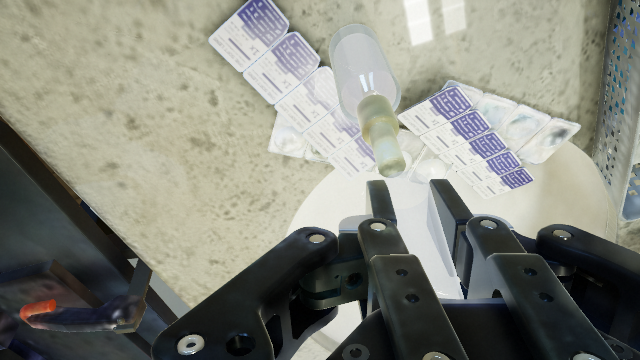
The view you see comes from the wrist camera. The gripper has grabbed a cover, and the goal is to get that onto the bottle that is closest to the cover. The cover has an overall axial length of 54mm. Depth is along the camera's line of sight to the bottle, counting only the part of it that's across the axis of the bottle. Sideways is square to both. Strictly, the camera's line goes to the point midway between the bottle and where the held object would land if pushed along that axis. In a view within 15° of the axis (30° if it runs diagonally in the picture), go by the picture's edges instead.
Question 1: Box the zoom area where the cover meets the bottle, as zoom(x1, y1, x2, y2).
zoom(310, 110, 470, 270)
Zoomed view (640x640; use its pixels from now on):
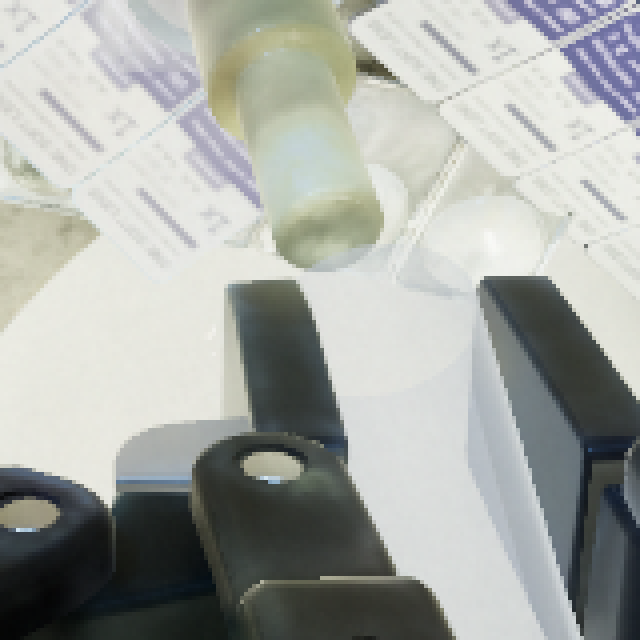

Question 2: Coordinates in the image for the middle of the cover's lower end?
(374, 322)

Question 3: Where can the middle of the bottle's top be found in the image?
(330, 234)

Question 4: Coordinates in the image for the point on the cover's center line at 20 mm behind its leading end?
(409, 467)

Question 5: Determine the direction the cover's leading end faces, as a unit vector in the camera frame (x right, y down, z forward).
[-0.01, -0.65, 0.76]

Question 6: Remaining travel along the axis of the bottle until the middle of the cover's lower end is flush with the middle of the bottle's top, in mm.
12.9 mm

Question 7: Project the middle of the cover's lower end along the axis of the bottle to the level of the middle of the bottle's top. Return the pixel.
(348, 243)

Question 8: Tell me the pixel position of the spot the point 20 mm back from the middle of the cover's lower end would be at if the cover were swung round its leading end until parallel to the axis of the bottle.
(420, 466)

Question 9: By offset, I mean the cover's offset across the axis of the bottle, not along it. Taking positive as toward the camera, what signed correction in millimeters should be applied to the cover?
+1.9 mm

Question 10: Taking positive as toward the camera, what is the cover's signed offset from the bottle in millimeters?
-1.9 mm

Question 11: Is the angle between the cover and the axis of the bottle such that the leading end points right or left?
Right
